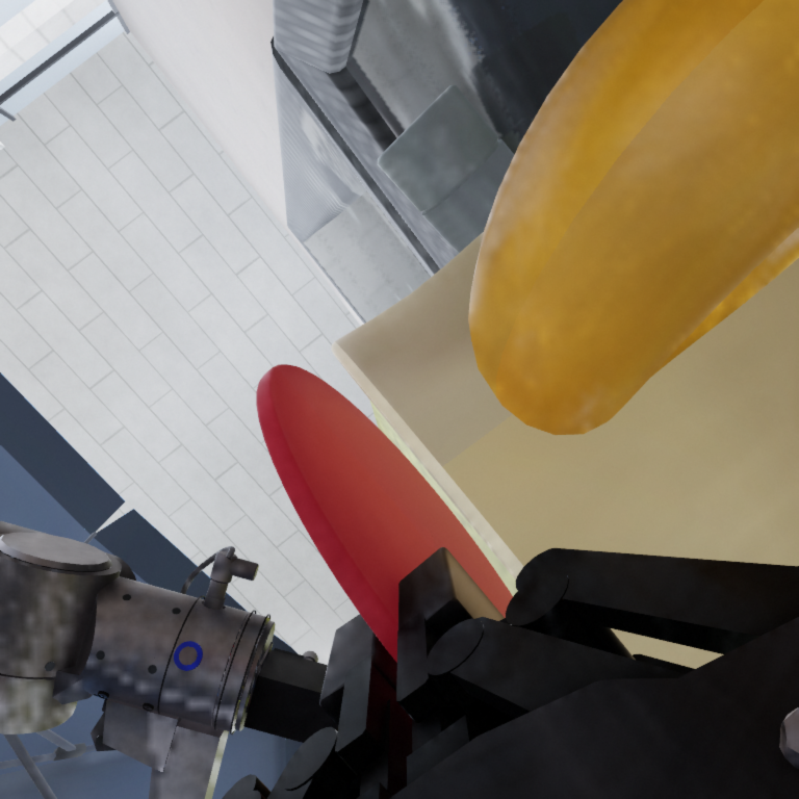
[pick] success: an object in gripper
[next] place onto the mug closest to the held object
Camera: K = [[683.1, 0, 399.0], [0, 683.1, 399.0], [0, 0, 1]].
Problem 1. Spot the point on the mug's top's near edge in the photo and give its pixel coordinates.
(485, 541)

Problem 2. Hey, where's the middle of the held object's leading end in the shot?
(434, 548)

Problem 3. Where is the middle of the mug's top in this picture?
(481, 537)

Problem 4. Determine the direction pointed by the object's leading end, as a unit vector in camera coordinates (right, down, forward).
[0.77, -0.63, -0.11]

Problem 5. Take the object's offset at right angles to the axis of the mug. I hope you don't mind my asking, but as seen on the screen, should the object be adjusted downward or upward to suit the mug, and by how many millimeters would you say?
Downward, 3.9 mm

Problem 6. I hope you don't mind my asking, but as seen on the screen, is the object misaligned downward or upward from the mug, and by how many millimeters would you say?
Upward, 3.9 mm

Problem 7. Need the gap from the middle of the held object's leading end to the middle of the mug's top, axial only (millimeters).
8.1 mm

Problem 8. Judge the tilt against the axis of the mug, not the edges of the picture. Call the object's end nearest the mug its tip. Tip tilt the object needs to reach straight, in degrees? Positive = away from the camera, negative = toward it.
+8.3°

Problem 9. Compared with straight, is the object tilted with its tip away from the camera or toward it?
It's tilted with its tip toward the camera.

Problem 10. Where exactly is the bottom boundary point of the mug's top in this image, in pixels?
(651, 748)

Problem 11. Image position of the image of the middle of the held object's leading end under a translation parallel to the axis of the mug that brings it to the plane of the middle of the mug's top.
(468, 520)

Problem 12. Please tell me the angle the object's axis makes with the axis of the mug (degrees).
8.4 degrees
